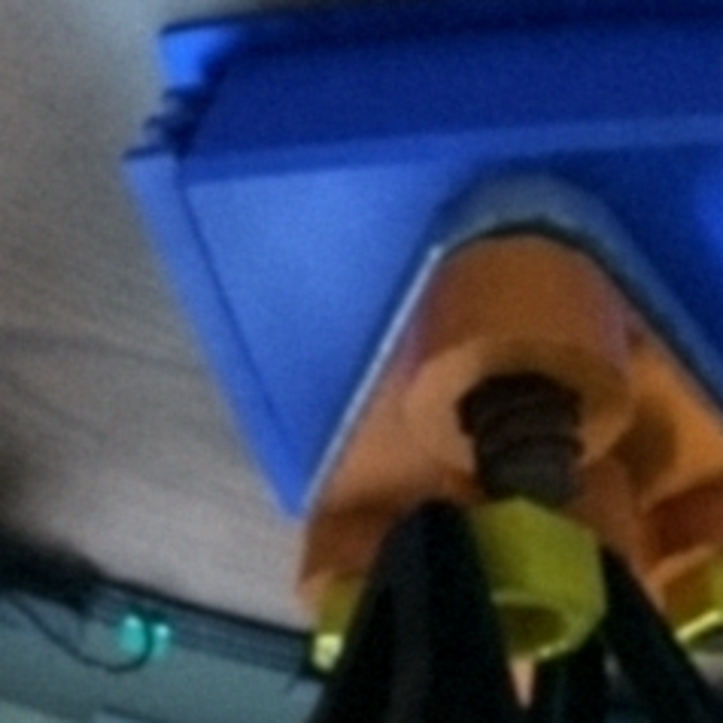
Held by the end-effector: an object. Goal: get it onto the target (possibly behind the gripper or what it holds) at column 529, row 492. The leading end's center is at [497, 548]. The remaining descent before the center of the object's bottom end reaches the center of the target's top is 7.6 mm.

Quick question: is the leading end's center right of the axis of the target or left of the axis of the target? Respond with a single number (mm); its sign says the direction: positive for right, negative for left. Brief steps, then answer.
Leading end at [497, 548], target at [529, 492]
Gap along the axis ≈ 7.6 mm
Pushed straight on, it lands at [497, 511]
Its miss has a component of 32.4 px left
Scale that way ≈ 5.74 px/mm
Offset = 32.4 / 5.74 = 5.6 mm
So: -5.6

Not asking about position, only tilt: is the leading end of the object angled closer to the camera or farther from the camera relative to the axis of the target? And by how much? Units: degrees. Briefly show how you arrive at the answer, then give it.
If it were straight, the object would be seen about 60° from end-on
It's seen about 61° from end-on
Its tail end leans 61 - 60 = 1° farther from the camera, so its leading end points closer to the camera
So: 1 degree closer

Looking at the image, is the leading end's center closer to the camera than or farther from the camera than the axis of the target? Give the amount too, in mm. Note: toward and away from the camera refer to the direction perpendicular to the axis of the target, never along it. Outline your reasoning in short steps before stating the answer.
Leading end at [497, 548], target at [529, 492]
Gap along the axis ≈ 7.6 mm
Pushed straight on, it lands at [497, 511]
Its miss has a component of 18.8 px farther from the camera
Scale that way ≈ 3.07 px/mm
Offset = 18.8 / 3.07 = 6.1 mm
So: 6.1 mm farther

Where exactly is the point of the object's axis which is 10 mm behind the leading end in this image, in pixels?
[501, 600]

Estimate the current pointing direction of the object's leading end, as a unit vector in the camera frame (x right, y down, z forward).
[-0.08, -0.66, 0.74]

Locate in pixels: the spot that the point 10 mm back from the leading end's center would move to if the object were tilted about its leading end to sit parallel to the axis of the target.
[498, 600]
